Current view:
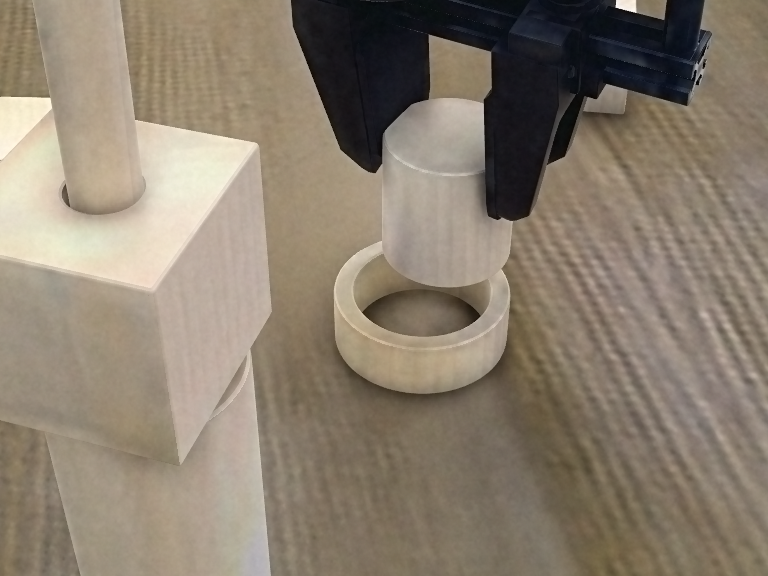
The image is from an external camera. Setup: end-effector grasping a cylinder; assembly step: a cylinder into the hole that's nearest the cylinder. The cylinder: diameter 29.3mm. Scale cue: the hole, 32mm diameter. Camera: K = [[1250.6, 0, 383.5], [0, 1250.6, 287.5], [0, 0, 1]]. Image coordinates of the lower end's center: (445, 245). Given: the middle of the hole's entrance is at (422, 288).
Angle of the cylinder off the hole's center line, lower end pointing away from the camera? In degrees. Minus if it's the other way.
1
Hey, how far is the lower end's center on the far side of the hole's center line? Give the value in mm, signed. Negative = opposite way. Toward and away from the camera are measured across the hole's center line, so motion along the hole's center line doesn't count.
-1.1
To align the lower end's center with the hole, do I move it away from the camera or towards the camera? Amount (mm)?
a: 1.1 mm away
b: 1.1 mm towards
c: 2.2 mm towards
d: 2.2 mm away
a
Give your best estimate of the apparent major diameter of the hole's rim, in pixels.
139 px
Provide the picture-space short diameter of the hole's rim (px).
90 px
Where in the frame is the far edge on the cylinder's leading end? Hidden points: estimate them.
(446, 206)
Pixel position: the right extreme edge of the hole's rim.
(491, 290)
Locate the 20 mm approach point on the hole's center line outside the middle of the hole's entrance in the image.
(424, 221)
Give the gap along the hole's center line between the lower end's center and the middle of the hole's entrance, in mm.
13.9 mm
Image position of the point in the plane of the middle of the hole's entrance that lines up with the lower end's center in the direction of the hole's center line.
(443, 291)
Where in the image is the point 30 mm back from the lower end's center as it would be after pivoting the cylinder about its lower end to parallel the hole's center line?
(450, 136)
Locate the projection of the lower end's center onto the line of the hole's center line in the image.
(423, 242)
